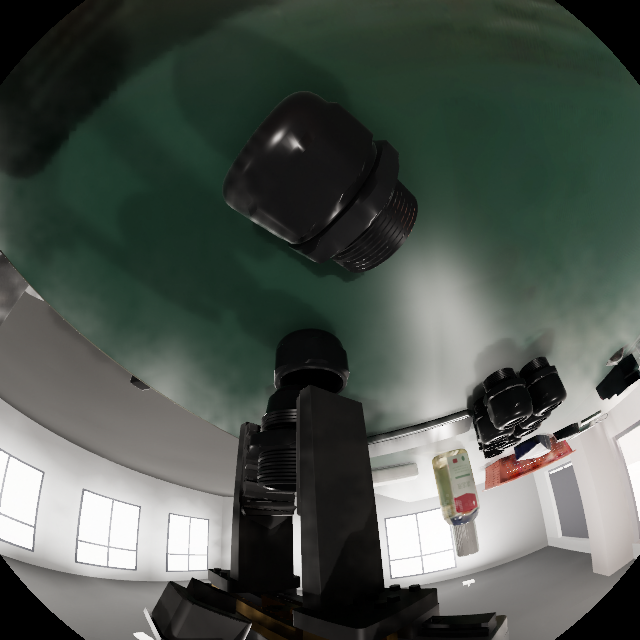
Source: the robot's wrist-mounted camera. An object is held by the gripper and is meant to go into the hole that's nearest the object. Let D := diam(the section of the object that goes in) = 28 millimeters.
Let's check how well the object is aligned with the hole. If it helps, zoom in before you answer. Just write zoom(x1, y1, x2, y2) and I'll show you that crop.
zoom(190, 320, 400, 530)
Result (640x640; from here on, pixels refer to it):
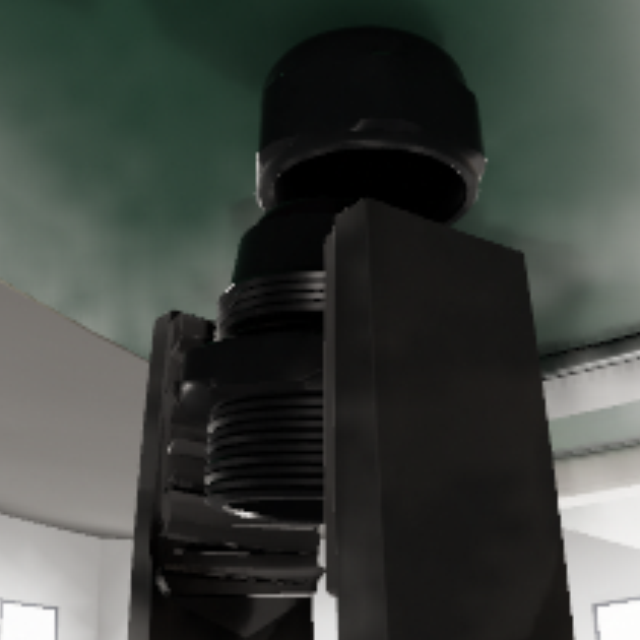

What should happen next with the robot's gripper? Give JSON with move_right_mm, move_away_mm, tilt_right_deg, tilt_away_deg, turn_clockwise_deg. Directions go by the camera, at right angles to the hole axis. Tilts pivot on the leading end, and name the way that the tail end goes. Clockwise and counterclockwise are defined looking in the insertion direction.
{"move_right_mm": 7.0, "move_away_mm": 6.6, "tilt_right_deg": 1, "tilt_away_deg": 0, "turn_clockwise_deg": 0}

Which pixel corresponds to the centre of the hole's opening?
(368, 199)

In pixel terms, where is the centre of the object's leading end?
(326, 226)

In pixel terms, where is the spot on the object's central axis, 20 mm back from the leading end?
(324, 344)

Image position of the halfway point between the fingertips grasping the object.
(321, 299)

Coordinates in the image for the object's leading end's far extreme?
(328, 255)

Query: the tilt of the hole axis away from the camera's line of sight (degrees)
61 degrees

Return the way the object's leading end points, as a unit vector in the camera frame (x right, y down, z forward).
[-0.03, -0.74, 0.67]

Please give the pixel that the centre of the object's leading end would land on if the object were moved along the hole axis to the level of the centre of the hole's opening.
(326, 181)
